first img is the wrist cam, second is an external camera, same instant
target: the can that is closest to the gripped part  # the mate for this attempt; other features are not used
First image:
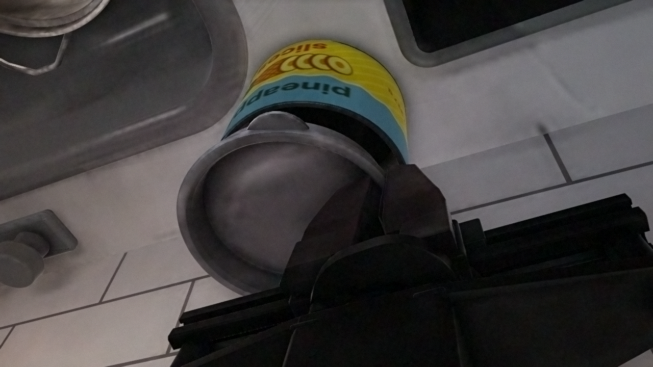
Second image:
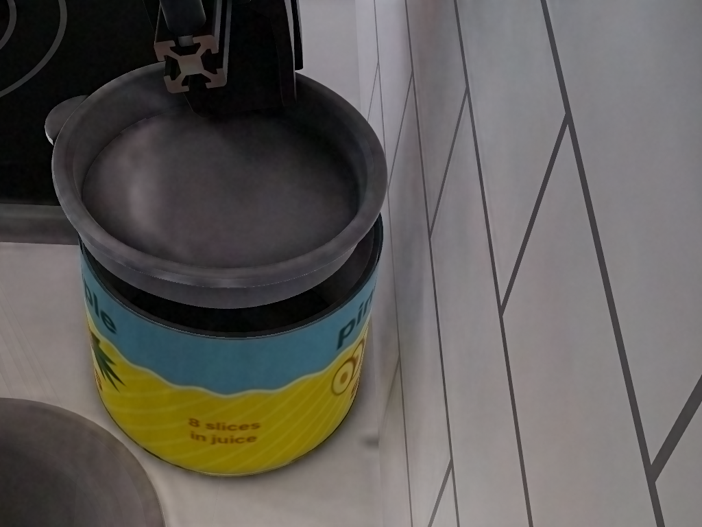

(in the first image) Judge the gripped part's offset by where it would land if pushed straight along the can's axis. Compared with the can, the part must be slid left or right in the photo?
Right

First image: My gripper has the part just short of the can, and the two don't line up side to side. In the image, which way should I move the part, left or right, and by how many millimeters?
Right, 3.8 mm

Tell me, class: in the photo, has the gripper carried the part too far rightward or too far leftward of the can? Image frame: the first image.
It has carried it too far leftward.

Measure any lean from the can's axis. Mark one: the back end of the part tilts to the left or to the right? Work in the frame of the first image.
right

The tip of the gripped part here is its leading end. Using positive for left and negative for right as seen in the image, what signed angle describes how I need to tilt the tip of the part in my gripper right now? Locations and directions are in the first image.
-2°

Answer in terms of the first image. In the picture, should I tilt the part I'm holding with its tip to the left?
No
